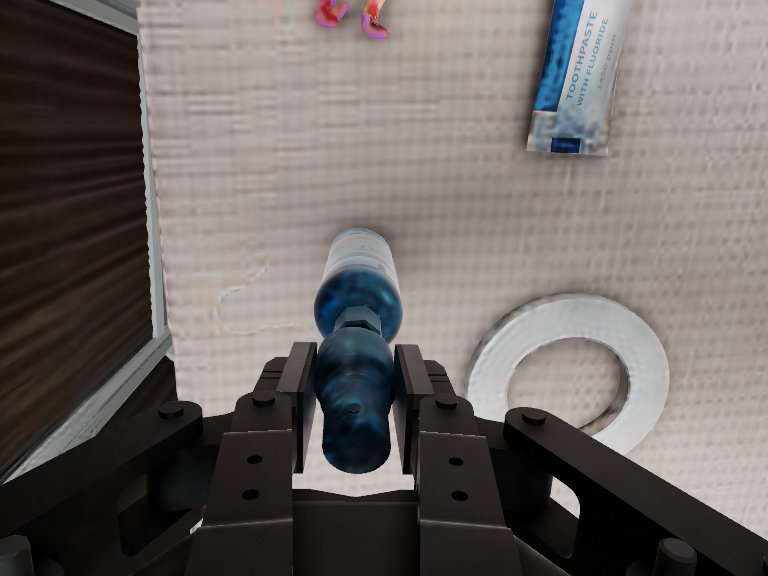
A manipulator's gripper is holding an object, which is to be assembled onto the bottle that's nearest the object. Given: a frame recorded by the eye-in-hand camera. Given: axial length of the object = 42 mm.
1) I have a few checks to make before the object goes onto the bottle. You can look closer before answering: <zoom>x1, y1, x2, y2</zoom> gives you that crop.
<zoom>230, 260, 460, 490</zoom>
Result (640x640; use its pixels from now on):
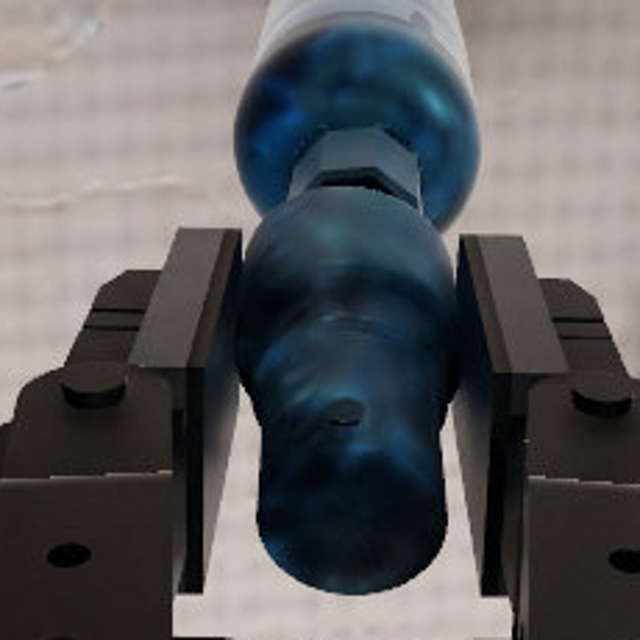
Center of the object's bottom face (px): (348, 274)
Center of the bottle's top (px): (354, 232)
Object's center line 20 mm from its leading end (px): (345, 377)
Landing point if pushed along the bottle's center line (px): (352, 200)
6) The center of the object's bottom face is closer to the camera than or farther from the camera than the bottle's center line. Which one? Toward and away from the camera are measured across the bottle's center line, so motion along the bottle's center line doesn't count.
Closer
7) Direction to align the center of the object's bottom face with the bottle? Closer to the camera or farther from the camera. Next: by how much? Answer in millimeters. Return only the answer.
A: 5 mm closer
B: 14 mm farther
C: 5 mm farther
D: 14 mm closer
C
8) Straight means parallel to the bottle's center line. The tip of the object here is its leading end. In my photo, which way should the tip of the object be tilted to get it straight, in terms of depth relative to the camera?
Away from the camera
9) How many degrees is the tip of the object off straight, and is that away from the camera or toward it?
8°, toward the camera
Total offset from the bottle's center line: 5 mm
